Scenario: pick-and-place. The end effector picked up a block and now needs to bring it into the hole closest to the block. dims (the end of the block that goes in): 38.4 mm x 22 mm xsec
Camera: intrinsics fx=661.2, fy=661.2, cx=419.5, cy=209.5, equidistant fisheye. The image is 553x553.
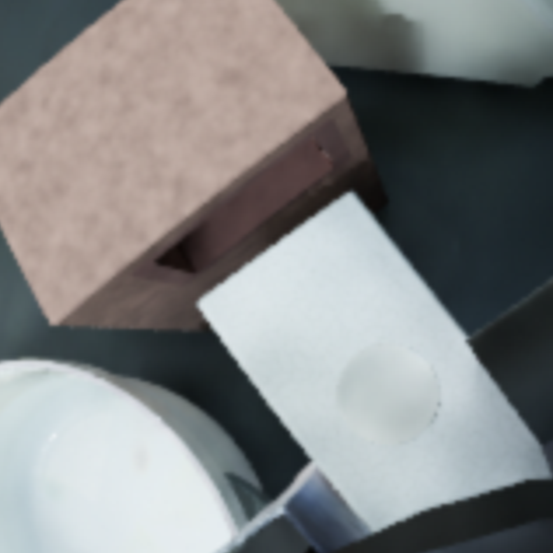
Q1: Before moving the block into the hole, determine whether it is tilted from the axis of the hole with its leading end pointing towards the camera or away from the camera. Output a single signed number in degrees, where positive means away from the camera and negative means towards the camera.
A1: -1

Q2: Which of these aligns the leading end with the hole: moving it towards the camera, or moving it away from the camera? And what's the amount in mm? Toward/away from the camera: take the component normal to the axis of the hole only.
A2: Unclear from this view: probably between 7.0 mm towards and 3.0 mm away. A closer look or another angle would help.

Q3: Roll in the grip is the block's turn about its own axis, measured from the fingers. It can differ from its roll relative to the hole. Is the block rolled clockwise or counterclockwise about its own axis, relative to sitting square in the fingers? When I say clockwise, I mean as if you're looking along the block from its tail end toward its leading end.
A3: Clockwise

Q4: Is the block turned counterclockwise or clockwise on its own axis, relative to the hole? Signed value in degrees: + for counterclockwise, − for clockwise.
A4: -10

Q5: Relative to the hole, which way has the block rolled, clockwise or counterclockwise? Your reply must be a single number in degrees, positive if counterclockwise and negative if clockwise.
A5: -10
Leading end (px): (278, 255)
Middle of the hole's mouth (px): (249, 211)
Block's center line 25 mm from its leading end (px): (350, 350)
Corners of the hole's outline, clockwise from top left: (151, 262), (315, 135), (335, 166), (195, 274)
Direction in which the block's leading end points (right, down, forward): [-0.62, -0.77, 0.14]
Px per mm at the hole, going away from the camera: 1.5
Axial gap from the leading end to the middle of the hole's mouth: 11.0 mm
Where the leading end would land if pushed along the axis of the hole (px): (250, 214)
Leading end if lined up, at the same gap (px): (278, 252)
